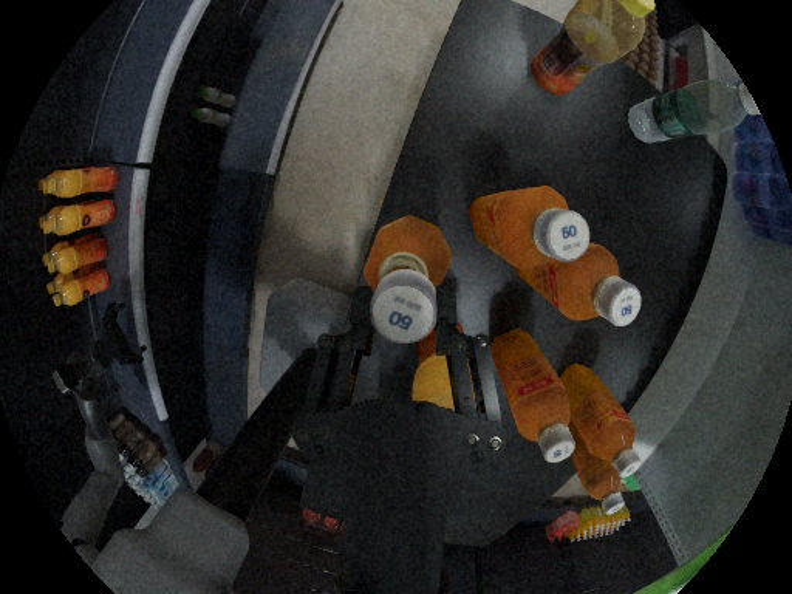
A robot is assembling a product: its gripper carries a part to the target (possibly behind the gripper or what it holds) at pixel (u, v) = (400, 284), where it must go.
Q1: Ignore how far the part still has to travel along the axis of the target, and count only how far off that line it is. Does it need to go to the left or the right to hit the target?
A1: left
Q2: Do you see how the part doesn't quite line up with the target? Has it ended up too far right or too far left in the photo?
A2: It's ended up too far right.
